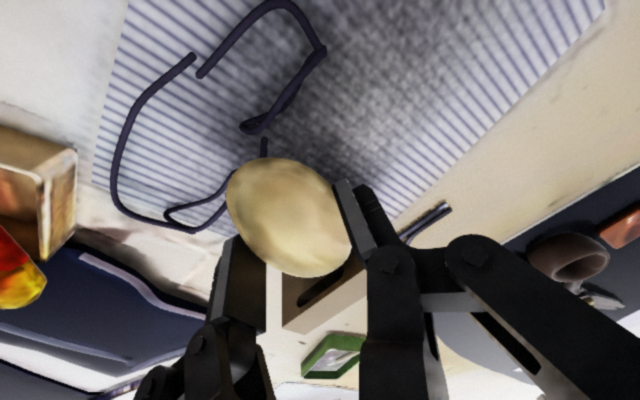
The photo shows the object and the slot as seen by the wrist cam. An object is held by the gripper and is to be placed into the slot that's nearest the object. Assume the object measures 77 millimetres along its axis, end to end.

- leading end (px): [326, 271]
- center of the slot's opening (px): [318, 287]
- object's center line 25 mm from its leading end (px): [308, 246]
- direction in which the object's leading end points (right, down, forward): [0.36, 0.68, 0.63]
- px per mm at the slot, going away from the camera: 1.1
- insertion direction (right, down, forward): [0.73, 0.49, 0.48]
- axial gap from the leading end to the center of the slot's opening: 2.4 mm
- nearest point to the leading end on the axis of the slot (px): [315, 286]
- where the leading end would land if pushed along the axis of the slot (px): [329, 273]

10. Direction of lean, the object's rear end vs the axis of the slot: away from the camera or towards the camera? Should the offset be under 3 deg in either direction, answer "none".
towards

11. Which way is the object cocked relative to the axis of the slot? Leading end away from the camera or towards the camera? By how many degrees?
20 deg away

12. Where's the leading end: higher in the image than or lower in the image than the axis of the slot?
higher

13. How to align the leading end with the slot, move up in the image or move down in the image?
down

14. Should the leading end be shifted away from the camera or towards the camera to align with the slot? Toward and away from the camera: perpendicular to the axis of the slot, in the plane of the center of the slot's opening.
away

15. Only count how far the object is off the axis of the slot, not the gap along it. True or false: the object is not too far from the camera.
True
